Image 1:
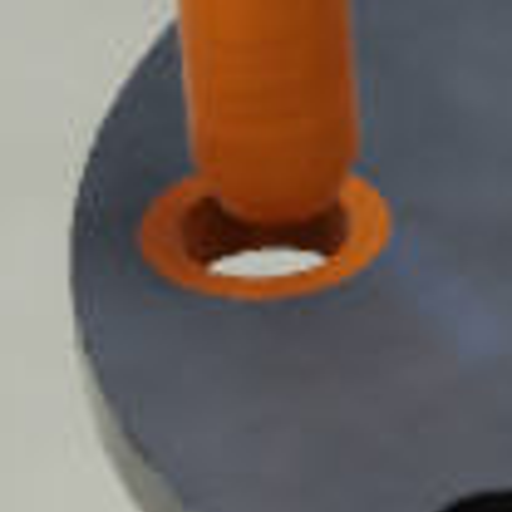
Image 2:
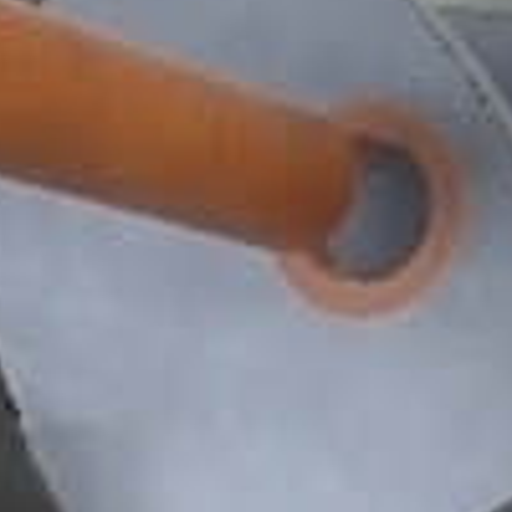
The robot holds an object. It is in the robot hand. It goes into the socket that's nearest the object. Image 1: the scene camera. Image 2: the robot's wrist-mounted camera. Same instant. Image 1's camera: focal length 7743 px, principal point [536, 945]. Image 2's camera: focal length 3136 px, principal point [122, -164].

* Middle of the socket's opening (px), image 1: [264, 228]
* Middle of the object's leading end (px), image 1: [279, 191]
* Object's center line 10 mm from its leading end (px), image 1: [269, 71]
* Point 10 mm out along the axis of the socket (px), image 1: [255, 109]
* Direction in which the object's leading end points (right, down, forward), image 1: [0.05, 0.78, 0.63]
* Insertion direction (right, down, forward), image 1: [0.04, 0.78, 0.62]
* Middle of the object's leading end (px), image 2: [310, 186]
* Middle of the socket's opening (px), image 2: [362, 208]
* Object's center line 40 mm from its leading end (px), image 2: [70, 109]
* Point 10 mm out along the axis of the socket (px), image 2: [310, 193]
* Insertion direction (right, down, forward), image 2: [0.48, 0.22, 0.85]
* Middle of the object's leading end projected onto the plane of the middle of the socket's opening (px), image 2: [335, 193]
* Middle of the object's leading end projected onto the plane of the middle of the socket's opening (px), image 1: [283, 247]
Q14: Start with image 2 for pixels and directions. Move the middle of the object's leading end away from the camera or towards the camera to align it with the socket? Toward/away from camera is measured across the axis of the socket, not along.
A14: Towards
